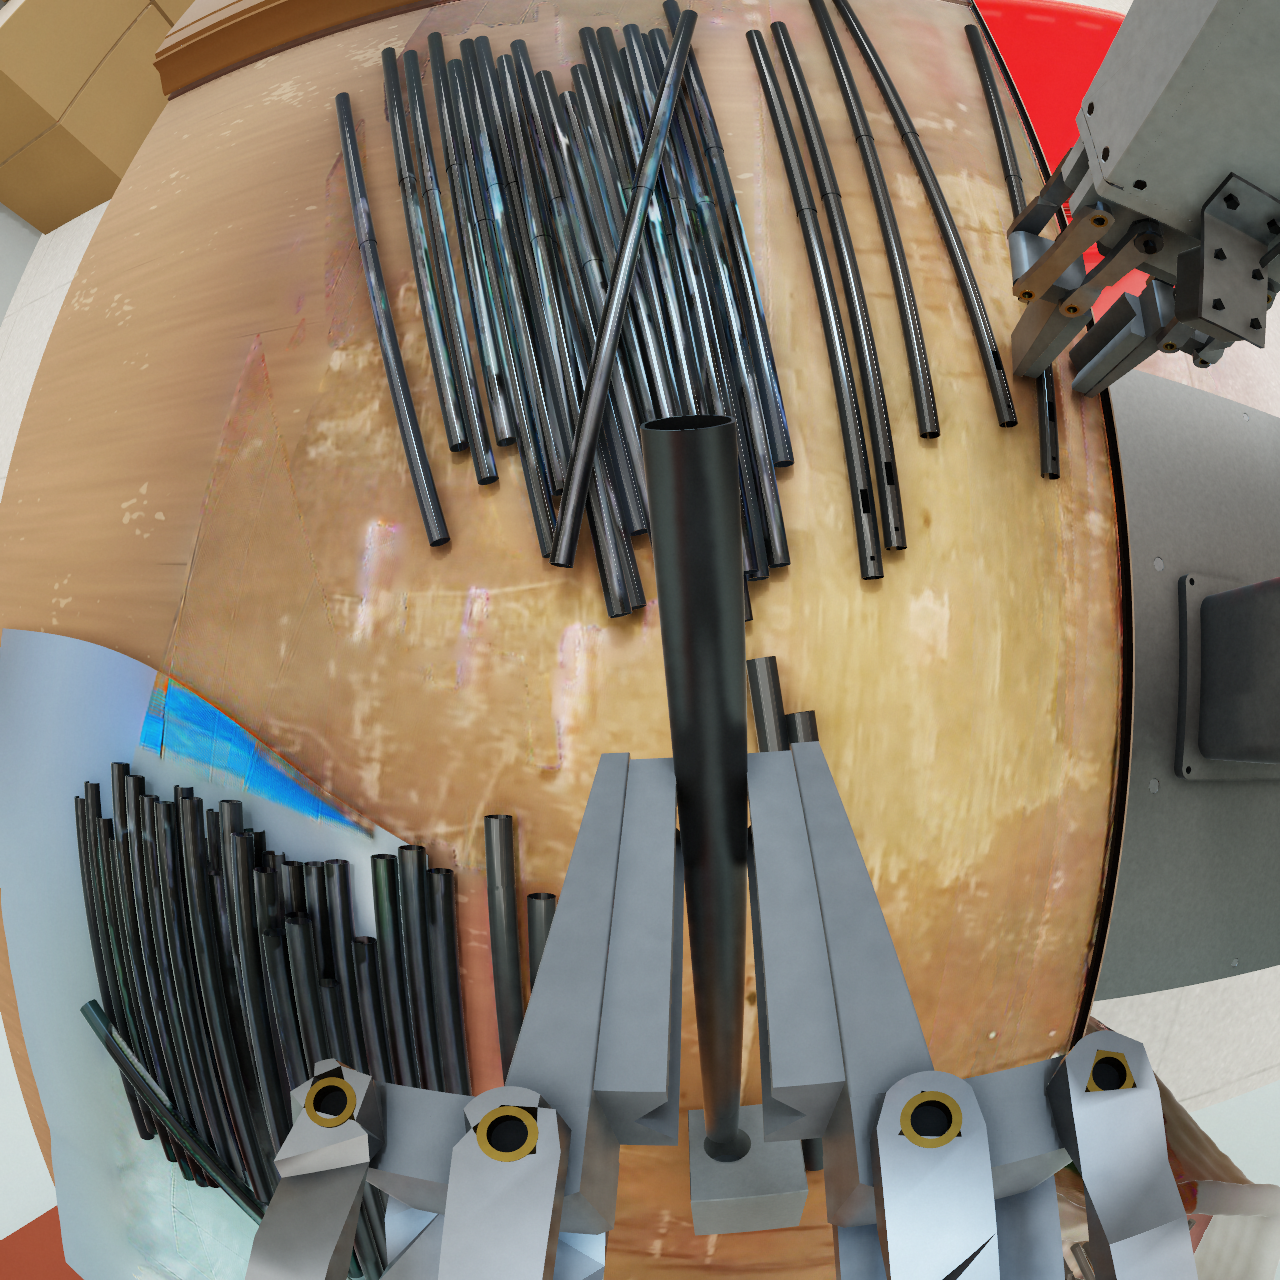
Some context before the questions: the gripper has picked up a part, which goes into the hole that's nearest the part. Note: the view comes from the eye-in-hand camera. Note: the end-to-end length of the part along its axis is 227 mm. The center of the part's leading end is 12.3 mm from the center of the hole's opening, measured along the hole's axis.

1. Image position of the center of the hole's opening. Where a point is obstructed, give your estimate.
[727, 1144]

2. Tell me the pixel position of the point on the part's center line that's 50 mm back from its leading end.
[721, 1080]

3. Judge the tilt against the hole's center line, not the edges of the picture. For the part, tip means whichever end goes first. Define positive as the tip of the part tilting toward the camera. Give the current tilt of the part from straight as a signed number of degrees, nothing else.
-9

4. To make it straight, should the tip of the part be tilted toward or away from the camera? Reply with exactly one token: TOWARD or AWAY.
TOWARD

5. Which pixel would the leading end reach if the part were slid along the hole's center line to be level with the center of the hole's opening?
[722, 1144]

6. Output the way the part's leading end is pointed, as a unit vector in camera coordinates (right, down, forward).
[0.10, 0.87, 0.48]

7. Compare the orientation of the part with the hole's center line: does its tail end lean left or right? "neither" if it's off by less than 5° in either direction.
neither
